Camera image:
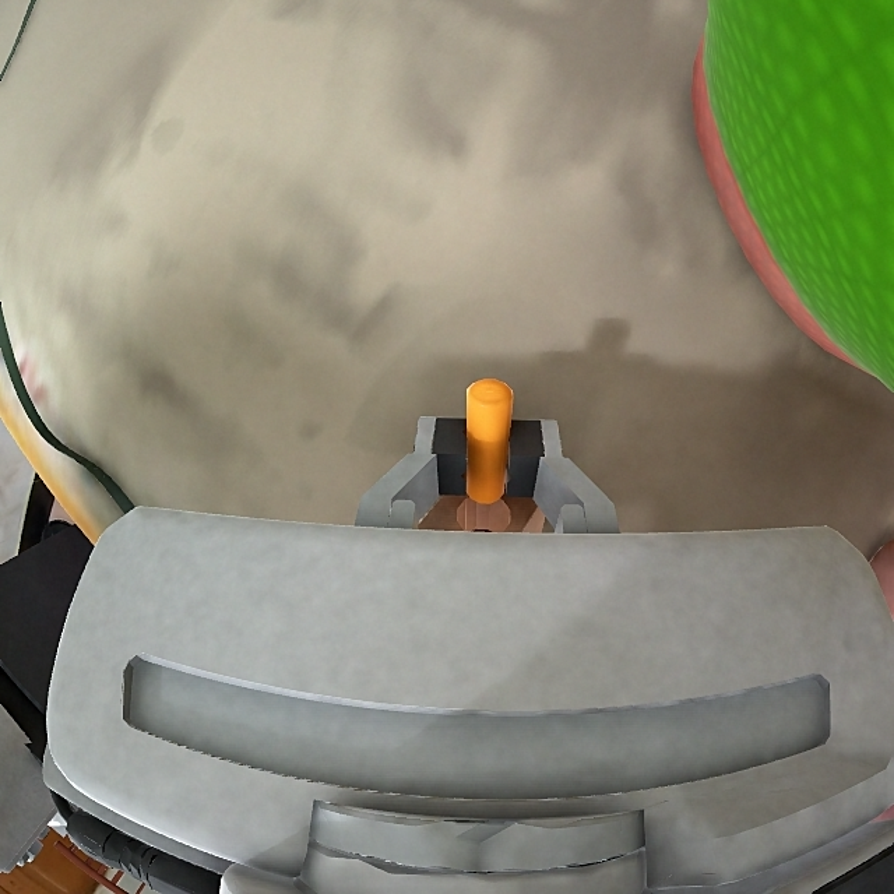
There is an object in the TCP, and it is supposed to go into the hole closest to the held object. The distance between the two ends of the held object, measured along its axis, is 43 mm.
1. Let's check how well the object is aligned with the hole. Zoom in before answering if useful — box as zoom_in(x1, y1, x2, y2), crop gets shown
zoom_in(330, 390, 540, 600)
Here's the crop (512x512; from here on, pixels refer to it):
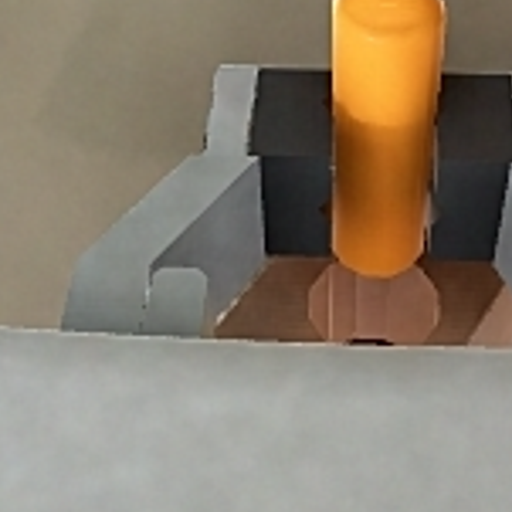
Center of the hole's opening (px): (374, 304)
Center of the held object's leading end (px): (377, 245)
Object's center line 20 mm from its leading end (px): (382, 146)
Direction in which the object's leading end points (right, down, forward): [0.03, 0.69, 0.72]
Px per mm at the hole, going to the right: 7.4
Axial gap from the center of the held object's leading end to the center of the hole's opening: 2 mm
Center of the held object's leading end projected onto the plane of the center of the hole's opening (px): (376, 255)
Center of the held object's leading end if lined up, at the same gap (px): (374, 295)

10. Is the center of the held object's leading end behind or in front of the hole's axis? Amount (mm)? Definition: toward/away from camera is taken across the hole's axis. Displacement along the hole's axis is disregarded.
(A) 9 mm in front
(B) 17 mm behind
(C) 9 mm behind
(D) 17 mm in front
C

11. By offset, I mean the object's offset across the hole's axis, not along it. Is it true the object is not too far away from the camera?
No

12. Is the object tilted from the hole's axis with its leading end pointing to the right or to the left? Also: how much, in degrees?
0°

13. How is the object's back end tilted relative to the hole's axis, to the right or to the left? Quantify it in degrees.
0°

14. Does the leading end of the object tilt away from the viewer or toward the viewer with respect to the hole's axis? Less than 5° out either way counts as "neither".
neither

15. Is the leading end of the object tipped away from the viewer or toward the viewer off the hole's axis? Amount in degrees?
Away, 1°
